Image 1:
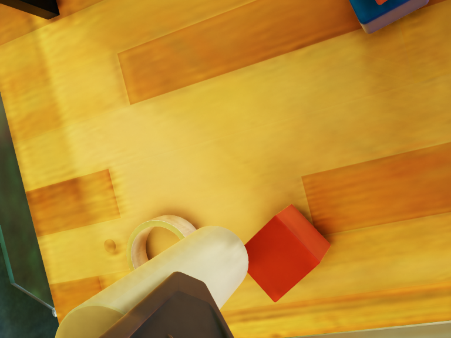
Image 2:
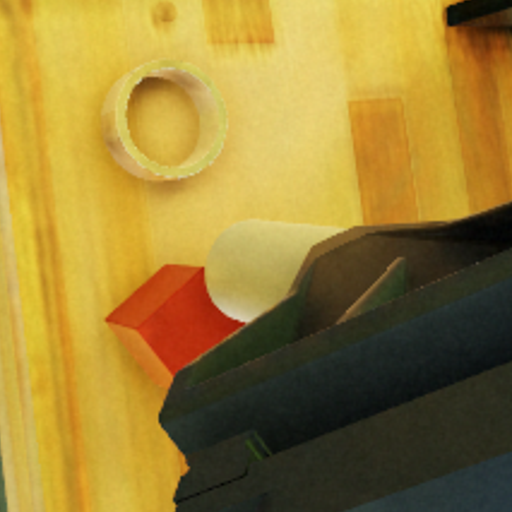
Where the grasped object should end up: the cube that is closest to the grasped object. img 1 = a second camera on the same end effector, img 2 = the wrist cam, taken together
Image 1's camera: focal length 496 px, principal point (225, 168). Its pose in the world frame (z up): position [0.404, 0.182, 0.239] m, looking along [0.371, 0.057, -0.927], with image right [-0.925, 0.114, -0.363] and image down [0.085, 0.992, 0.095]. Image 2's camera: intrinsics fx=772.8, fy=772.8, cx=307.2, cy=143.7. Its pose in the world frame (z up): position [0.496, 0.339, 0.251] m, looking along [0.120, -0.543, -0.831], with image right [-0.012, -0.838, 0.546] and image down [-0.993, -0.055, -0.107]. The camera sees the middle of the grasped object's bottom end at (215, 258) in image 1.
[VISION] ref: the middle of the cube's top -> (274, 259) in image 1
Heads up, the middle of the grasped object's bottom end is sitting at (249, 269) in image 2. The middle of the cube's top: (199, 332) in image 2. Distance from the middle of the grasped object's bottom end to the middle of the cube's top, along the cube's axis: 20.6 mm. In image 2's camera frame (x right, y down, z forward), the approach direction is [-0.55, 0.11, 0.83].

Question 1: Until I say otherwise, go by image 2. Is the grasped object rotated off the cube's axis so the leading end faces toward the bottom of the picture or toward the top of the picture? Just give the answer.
Up

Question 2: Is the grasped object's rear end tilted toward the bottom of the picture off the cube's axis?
Yes

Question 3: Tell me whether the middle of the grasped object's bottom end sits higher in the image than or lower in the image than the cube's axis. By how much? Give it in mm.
20 mm higher

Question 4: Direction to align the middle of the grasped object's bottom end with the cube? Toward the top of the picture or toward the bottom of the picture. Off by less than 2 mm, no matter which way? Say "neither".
Down

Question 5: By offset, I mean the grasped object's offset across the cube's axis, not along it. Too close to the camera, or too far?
Too far.

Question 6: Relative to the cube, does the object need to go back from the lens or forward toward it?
Forward toward the lens, 3 mm.
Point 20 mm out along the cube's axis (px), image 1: (261, 272)
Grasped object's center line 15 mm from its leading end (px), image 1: (203, 269)
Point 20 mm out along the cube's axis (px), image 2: (229, 339)
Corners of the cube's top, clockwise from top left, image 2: (135, 329), (204, 264), (256, 334), (192, 401)
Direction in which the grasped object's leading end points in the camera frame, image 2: [-0.53, 0.04, 0.85]
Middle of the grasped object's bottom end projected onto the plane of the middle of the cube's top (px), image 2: (217, 267)
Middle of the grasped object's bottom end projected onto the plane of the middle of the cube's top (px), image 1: (232, 247)
